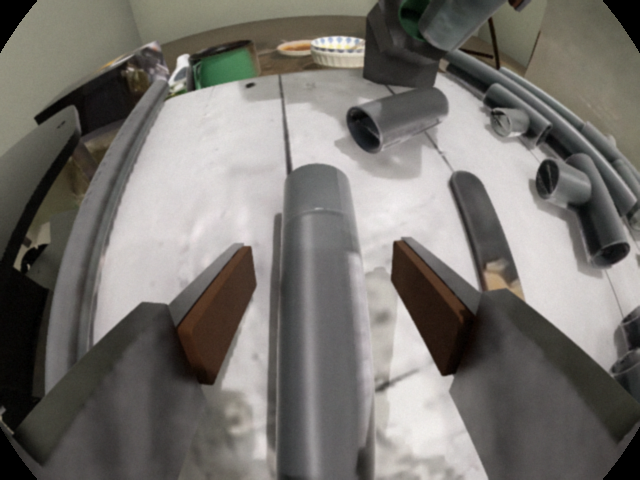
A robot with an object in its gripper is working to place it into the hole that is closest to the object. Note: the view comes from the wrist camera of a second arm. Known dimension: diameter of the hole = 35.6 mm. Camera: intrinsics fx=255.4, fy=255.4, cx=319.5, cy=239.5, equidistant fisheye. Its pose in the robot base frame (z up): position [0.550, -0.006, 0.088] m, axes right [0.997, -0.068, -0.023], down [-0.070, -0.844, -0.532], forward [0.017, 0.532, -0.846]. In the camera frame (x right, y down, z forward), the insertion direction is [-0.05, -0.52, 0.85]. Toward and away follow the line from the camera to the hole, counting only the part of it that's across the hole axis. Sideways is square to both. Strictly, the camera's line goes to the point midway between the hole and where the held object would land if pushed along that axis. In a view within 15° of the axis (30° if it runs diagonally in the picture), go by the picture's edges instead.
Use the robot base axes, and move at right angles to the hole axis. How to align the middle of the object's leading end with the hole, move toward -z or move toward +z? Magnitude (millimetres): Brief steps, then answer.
Move toward the bottom of the picture ≈ -13.9 mm, along [0.55, -0.37, -0.75]
Move away from the viewer ≈ 0.5 mm, along [0.84, 0.24, 0.49]
z: -13.9 × -0.75 + 0.5 × 0.49 = 10.7 mm
Answer: +z, 10.7 mm

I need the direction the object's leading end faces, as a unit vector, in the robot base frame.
[0.01, 0.65, -0.76]

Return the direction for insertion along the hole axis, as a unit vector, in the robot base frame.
[0.00, 0.90, -0.44]

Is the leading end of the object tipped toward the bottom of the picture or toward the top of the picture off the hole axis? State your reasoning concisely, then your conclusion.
Leading end at [440, 32]
30 mm back along its center line: [459, 7]
If it were straight, that would be at [463, 23]
The difference has a component of 16.4 px toward the top of the picture
At about 1.65 px/mm, that's 16.4 / 1.65 = 9.9 mm
Its rear end leans asin(9.9 / 30) = 19° that way, so its leading end points toward the bottom of the picture
Answer: Down

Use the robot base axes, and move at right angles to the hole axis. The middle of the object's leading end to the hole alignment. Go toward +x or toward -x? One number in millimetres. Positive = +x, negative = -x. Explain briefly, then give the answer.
Move toward the bottom of the picture ≈ -13.9 mm, along [0.55, -0.37, -0.75]
Move away from the viewer ≈ 0.5 mm, along [0.84, 0.24, 0.49]
x: -13.9 × 0.55 + 0.5 × 0.84 = -7.2 mm
Answer: -7.2
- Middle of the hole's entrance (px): [423, 18]
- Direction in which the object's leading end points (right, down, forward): [-0.02, -0.15, 0.99]
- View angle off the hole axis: 31°
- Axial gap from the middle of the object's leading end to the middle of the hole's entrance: 10.5 mm
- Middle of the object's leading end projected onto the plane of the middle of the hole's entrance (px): [433, 34]
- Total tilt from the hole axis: 23°
